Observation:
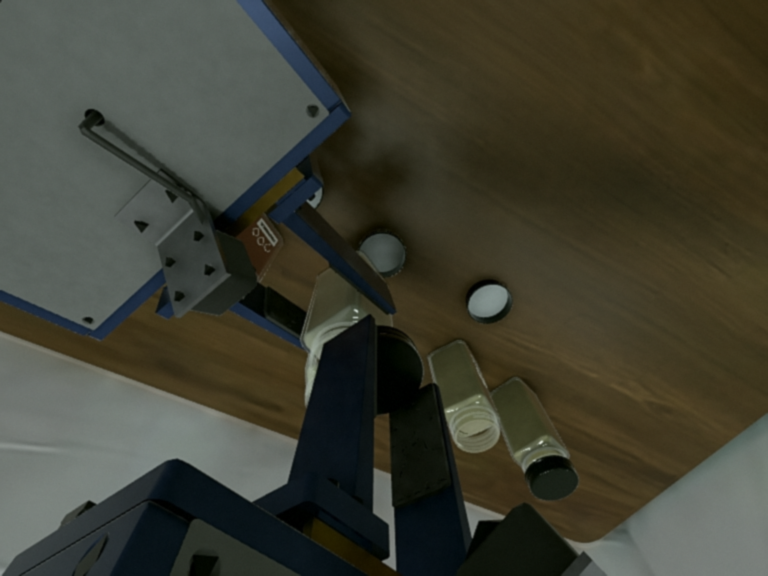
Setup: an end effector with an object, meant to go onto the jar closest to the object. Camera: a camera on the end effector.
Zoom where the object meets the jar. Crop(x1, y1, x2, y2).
crop(230, 230, 460, 460)
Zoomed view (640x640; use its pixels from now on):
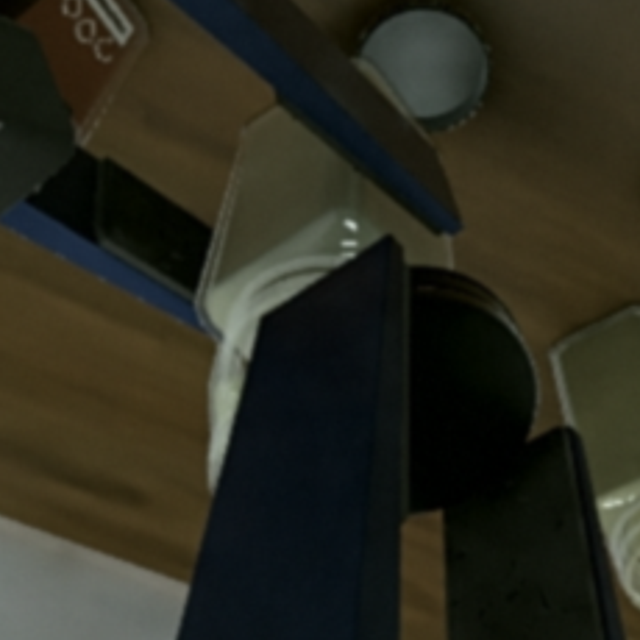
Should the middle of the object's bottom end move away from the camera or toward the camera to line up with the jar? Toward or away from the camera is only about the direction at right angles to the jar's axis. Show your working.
Leading end at (406, 374), jar at (323, 387)
Gap along the axis ≈ 5.0 mm
Pushed straight on, it lands at (405, 356)
Its miss has a component of 32.2 px toward the camera
Scale that way ≈ 4.65 px/mm
Offset = 32.2 / 4.65 = 6.9 mm
Answer: away
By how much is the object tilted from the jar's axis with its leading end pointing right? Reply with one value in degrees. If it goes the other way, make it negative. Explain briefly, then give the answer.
Leading end at (406, 374)
10 mm back along its center line: (417, 406)
If it were straight, that would be at (407, 411)
The difference has a component of 10.4 px right
At about 6.17 px/mm, that's 10.4 / 6.17 = 1.7 mm
Its tail end leans asin(1.7 / 10) = 10° that way, so its leading end points left
Answer: -10
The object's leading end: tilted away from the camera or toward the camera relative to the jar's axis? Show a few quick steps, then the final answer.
Leading end at (406, 374)
10 mm back along its center line: (417, 406)
If it were straight, that would be at (407, 411)
The difference has a component of 4.9 px toward the camera
At about 4.96 px/mm, that's 4.9 / 4.96 = 1.0 mm
Its tail end leans asin(1.0 / 10) = 6° that way, so its leading end points away from the camera
Answer: away
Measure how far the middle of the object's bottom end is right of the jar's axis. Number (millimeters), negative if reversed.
14.2
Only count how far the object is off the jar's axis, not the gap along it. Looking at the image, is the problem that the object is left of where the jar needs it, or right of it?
It's right of it.
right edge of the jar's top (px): (425, 389)
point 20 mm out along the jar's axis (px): (317, 464)
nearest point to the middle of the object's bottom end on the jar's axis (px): (322, 405)
